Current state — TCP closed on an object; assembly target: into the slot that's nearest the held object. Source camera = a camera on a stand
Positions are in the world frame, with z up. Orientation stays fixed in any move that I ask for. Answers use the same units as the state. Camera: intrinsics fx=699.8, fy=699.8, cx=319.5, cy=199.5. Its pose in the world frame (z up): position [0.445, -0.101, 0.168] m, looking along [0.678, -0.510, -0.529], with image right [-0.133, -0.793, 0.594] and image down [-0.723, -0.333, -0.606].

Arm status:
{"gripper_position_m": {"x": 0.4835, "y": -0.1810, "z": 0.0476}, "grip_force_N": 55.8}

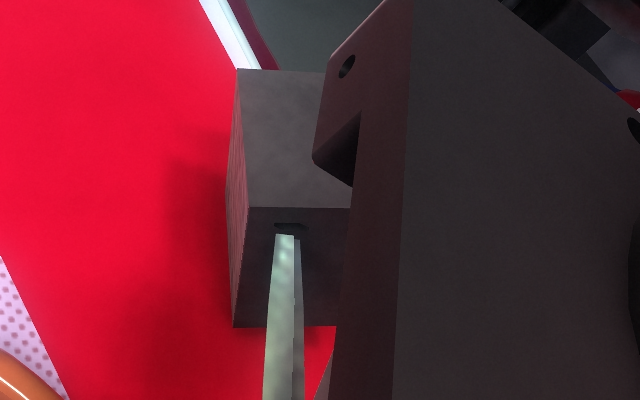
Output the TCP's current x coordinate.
0.4835 m
